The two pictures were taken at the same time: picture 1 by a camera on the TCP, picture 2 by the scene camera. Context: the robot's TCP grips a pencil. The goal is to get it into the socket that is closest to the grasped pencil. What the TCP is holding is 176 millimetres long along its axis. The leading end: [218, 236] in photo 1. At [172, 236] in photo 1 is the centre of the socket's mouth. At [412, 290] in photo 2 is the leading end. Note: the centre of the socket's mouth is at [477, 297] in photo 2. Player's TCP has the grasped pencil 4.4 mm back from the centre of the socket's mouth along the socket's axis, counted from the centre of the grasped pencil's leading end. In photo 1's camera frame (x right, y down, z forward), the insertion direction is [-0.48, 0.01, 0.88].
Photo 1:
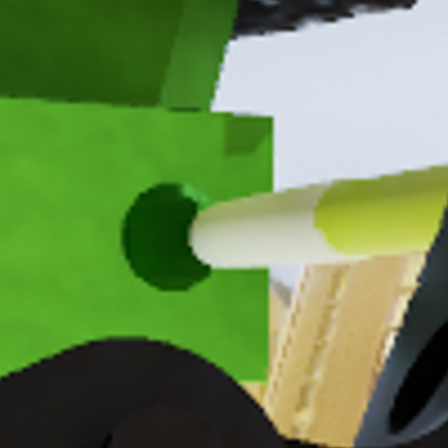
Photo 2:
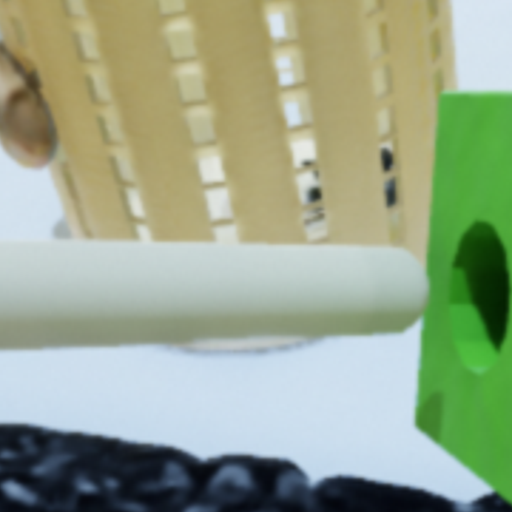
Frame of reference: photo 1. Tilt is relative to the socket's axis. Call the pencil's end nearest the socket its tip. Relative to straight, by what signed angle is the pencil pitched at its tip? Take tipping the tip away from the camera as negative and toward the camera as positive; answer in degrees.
-12.8°

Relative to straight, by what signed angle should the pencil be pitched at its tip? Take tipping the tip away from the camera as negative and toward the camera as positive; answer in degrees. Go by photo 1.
+12.8°

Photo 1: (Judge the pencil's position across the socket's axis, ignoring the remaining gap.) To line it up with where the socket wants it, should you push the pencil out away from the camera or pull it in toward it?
Pull in

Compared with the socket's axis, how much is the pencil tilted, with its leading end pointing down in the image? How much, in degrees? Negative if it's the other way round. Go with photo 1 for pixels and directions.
0.8

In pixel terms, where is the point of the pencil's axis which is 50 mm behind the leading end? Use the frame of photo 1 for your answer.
[321, 223]

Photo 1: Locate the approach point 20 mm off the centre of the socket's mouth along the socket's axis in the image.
[245, 232]

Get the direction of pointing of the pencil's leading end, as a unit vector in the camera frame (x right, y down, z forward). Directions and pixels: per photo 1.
[-0.28, 0.01, 0.96]

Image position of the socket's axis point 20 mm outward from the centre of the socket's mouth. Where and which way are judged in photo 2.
[241, 293]

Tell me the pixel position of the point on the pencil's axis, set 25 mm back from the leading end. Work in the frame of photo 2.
[127, 293]

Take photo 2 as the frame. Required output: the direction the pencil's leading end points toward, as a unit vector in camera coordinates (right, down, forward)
[0.84, -0.04, 0.54]

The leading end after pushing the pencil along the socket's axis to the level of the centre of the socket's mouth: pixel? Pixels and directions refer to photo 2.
[460, 291]

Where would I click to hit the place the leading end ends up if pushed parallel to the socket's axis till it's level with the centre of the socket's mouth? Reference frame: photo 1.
[202, 237]
